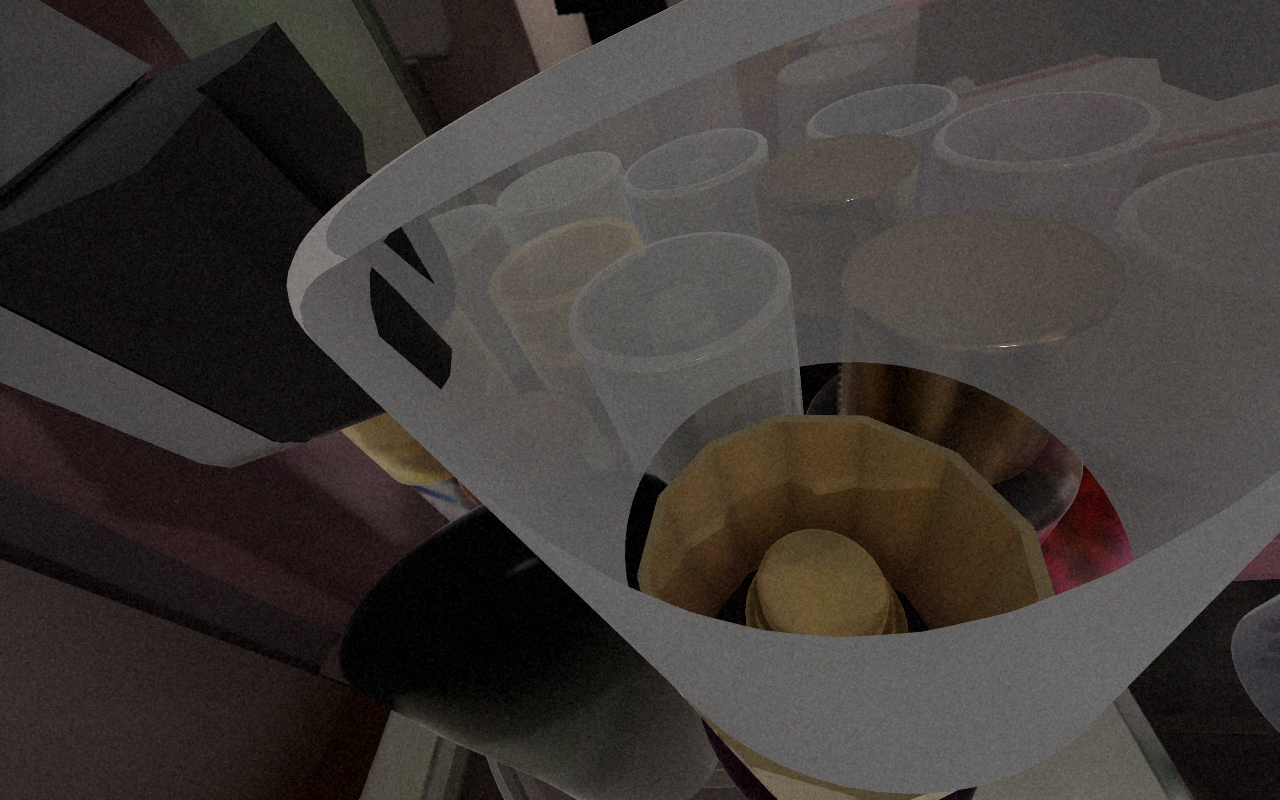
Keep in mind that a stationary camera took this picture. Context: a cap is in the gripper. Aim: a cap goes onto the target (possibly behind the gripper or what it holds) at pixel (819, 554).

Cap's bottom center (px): [828, 510]
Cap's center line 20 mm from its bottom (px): [806, 384]
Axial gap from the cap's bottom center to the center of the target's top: 3.8 mm
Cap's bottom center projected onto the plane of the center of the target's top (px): [828, 527]

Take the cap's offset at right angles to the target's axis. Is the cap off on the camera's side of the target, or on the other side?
the other side

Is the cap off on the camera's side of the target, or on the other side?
the other side

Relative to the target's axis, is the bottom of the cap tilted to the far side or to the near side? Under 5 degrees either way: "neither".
neither

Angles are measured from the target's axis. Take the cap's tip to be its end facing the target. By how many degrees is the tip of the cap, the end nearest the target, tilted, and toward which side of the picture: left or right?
5.0° to the right

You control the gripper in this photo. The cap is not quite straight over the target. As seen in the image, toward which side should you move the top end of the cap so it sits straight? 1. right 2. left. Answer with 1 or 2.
1
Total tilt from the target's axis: 5.2 degrees
